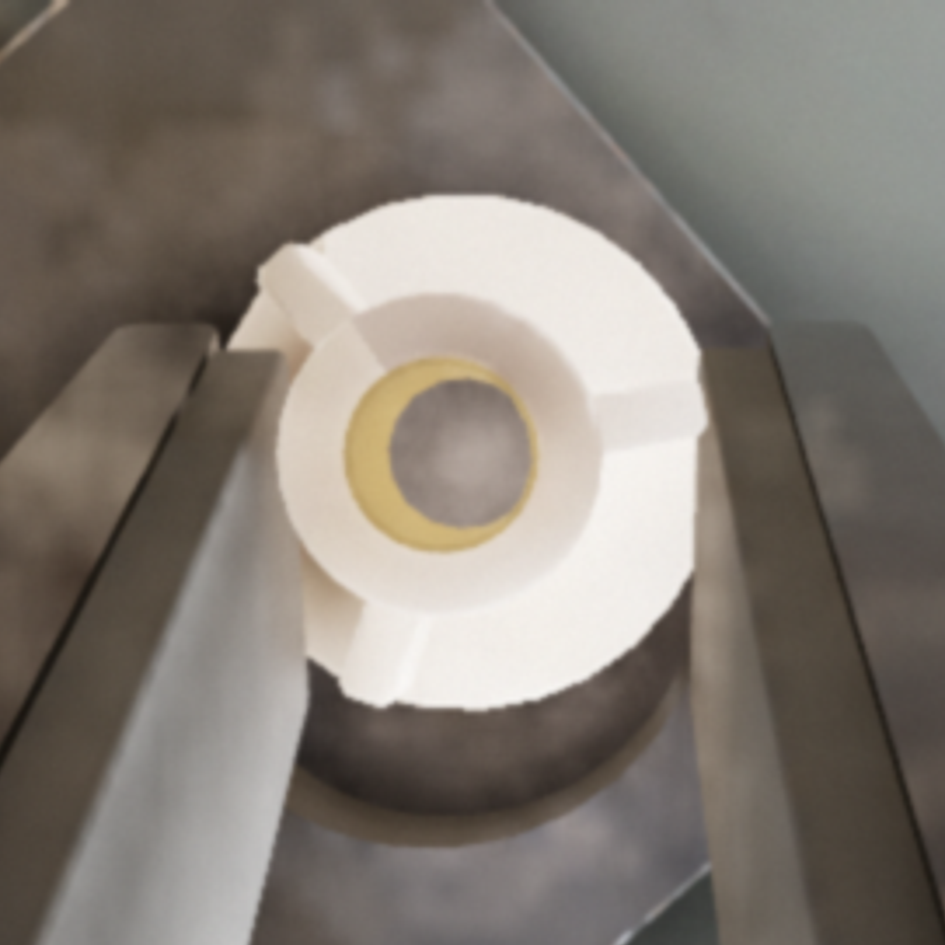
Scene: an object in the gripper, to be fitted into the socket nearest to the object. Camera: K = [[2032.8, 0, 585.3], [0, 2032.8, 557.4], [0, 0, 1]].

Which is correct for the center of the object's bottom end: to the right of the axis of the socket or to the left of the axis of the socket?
right
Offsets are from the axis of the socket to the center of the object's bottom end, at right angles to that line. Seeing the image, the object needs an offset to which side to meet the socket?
The left
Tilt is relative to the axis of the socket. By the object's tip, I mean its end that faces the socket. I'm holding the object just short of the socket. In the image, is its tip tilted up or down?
Up
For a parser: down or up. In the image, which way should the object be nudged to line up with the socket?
down
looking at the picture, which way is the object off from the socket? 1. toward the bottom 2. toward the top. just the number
2
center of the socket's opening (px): [431, 567]
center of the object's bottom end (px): [465, 453]
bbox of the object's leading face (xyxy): [215, 200, 717, 702]
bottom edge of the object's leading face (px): [466, 703]
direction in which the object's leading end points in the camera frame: [0.00, -0.06, 1.00]
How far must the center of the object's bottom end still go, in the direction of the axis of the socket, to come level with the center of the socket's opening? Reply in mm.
Unclear from nearly end-on: roughly 0 to 11 mm. A side view would help.
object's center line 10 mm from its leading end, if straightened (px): [449, 444]
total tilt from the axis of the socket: 3°
